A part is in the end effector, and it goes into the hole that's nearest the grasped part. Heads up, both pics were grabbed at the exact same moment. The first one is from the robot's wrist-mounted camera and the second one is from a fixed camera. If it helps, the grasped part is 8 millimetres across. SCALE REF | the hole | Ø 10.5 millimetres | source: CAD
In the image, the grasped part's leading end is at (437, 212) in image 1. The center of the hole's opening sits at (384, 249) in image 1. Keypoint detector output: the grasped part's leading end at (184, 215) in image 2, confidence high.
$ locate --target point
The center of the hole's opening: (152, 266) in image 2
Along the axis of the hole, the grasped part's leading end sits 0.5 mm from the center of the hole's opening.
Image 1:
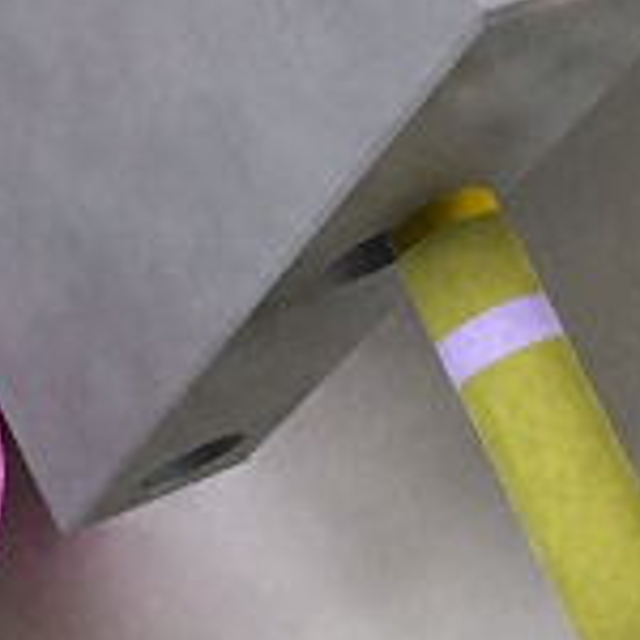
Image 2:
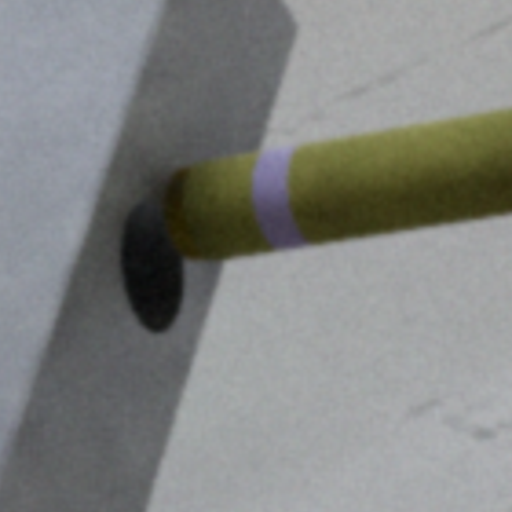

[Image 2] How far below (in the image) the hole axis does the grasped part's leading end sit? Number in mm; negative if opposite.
-4
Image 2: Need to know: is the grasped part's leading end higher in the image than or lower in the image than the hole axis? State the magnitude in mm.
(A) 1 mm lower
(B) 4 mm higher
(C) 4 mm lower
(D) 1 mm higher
B
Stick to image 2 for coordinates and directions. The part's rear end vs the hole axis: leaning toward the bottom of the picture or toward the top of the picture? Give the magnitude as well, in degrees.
Up, 2.0°
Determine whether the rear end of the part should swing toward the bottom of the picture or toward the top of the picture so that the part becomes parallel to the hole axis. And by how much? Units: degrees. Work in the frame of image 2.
Down, 2.0°
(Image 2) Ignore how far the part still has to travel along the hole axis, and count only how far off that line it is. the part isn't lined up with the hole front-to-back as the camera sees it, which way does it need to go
forward, toward the camera
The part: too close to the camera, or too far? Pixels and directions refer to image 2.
Too far
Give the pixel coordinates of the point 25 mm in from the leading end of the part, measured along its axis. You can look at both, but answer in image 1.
(607, 556)
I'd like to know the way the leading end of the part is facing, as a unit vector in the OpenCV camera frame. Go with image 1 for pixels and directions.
[-0.44, -0.88, 0.15]
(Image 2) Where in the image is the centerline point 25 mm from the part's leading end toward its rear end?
(473, 167)
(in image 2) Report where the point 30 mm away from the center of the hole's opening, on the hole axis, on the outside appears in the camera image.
(511, 223)
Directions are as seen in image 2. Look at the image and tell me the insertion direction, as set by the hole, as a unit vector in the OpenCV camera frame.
[-0.88, 0.08, 0.47]
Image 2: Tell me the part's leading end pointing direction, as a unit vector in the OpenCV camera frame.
[-0.87, 0.11, 0.48]
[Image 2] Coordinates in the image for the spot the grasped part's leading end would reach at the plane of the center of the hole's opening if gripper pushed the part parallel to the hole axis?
(178, 216)
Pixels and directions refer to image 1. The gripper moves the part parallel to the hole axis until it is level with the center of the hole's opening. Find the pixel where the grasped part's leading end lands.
(433, 205)
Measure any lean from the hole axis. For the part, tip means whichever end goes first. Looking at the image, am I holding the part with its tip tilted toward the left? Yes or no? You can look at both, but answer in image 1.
No
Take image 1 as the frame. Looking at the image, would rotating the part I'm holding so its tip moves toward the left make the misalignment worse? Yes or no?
No
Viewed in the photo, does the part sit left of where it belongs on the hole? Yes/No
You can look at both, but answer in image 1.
No
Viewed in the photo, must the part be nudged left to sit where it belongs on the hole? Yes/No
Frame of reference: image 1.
Yes
